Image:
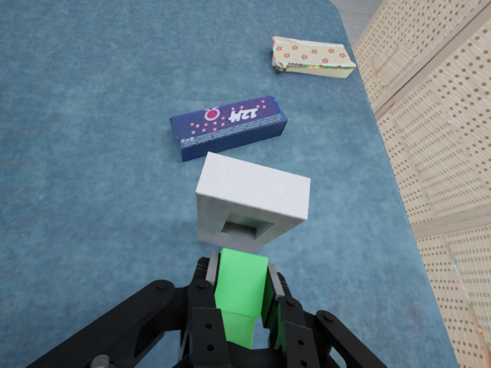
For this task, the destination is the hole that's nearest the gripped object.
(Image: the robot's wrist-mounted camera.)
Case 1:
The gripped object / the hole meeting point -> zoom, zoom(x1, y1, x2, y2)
zoom(160, 180, 320, 340)
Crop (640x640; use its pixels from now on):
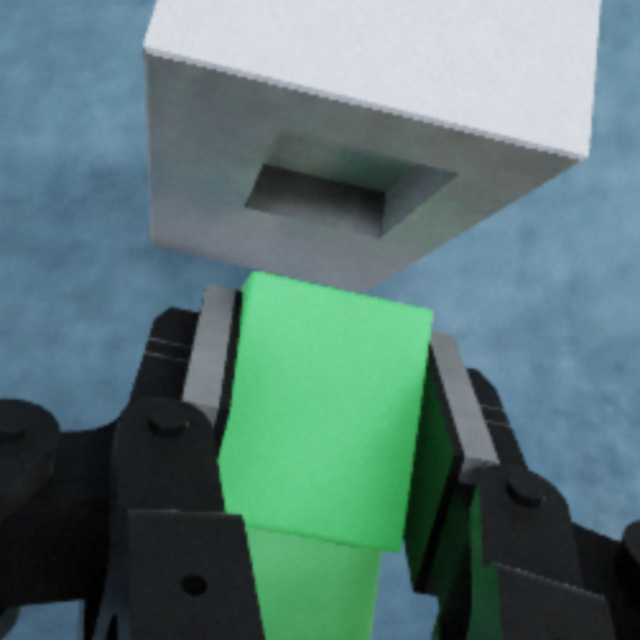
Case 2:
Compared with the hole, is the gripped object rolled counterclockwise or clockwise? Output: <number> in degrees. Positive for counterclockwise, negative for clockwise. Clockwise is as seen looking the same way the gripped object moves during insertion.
0
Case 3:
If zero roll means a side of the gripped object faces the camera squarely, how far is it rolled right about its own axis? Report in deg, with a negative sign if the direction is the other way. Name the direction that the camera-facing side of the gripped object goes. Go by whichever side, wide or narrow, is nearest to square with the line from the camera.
8
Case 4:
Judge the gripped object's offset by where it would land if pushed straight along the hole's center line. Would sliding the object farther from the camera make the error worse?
Yes
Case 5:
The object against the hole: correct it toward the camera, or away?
toward the camera
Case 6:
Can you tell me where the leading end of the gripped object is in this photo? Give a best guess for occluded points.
(313, 310)
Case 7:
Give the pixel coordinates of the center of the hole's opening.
(336, 193)
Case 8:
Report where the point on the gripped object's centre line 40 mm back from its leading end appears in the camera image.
(269, 542)
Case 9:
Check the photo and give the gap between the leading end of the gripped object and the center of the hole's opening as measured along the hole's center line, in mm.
22.3 mm
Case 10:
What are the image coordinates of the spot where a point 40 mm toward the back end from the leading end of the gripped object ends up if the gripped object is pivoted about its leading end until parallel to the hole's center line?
(268, 542)
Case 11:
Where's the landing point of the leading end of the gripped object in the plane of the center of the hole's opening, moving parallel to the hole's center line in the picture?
(335, 198)
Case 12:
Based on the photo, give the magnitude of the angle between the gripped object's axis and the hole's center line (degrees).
0°
